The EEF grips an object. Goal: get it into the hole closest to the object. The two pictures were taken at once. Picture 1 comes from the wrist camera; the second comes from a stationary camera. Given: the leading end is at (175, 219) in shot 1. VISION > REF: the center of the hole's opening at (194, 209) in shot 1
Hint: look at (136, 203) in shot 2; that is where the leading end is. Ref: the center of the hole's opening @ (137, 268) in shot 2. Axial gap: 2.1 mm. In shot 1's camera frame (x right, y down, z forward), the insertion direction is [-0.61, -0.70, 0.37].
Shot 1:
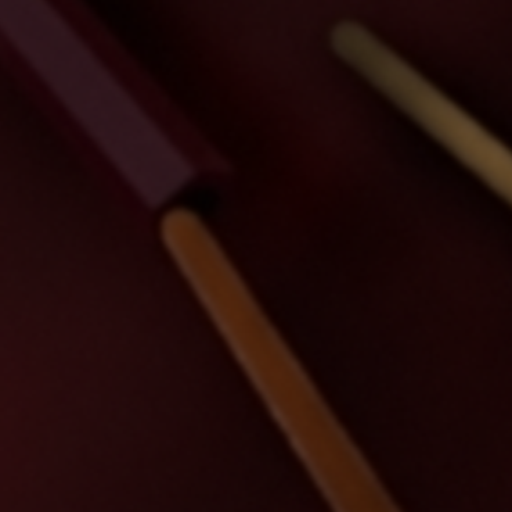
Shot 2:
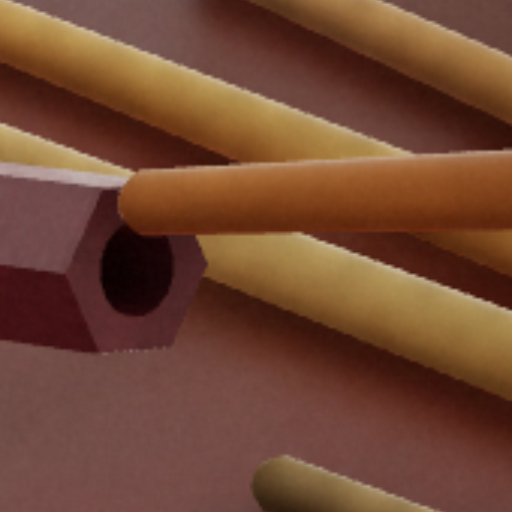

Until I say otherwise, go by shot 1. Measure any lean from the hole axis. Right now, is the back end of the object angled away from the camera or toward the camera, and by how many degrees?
Toward the camera, 6 degrees
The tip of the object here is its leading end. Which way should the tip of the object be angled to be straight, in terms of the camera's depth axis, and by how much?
Toward the camera, 6°
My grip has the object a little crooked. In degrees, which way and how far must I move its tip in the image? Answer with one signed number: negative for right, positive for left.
6°
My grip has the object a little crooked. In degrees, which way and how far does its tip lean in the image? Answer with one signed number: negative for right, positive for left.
-6°
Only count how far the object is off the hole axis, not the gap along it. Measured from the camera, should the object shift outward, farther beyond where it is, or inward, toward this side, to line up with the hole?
Outward
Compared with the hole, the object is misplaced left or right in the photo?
Left
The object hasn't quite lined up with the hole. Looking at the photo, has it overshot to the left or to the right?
It has overshot to the left.
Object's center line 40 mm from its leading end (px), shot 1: (349, 485)
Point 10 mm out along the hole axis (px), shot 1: (244, 266)
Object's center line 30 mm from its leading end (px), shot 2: (427, 192)
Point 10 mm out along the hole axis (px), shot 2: (240, 282)
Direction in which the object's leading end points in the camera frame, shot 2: [-0.54, 0.04, 0.84]
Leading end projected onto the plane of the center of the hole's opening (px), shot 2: (114, 200)
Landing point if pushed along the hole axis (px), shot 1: (164, 207)
